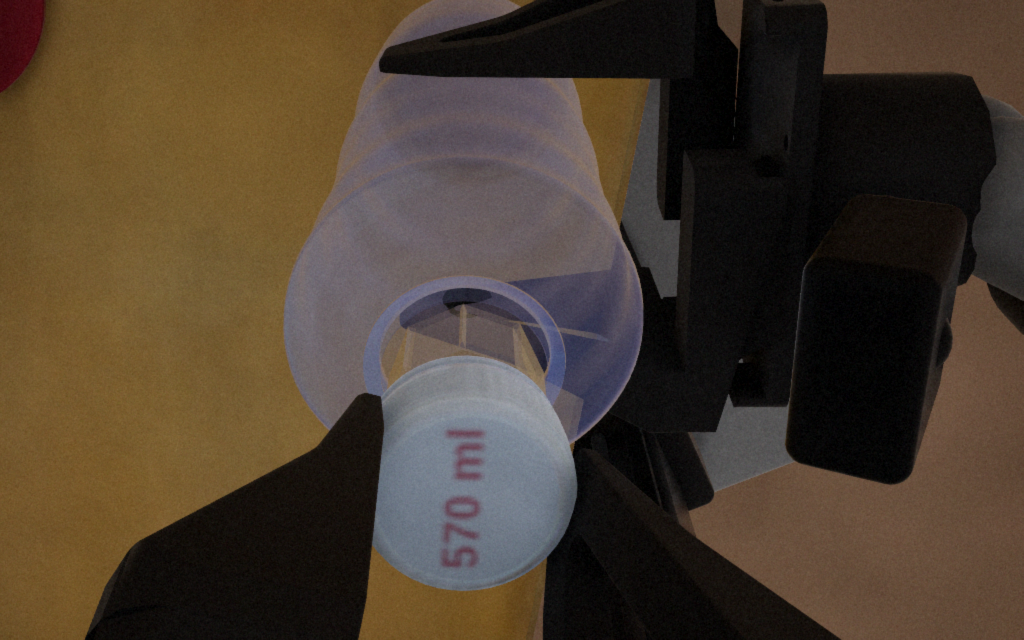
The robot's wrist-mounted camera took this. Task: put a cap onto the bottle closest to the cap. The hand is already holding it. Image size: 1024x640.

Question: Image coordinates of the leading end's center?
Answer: (463, 444)
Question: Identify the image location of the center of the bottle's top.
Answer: (465, 415)
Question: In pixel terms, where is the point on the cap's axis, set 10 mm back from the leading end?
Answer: (465, 473)
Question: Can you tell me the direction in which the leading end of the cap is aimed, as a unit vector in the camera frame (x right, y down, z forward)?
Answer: [-0.08, -0.34, 0.94]
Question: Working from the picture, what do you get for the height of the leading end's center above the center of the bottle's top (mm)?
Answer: 6.2 mm
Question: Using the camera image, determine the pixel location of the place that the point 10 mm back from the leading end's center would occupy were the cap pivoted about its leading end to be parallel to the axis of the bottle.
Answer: (462, 479)
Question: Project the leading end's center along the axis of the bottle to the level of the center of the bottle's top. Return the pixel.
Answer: (463, 424)
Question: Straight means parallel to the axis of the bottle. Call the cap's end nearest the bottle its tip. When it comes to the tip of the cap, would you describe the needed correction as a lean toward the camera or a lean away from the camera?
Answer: Toward
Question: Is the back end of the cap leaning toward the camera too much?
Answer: Yes
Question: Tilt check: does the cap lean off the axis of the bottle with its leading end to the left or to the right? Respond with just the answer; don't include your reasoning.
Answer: Left
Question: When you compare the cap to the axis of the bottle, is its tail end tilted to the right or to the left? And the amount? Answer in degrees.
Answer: Right, 2.8 deg
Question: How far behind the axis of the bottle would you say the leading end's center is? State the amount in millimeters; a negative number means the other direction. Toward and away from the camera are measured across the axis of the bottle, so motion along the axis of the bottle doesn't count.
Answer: 1.8
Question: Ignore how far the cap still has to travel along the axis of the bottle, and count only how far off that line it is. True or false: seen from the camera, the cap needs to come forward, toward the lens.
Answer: True
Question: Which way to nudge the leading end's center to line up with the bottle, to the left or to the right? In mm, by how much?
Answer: Right, 0.3 mm
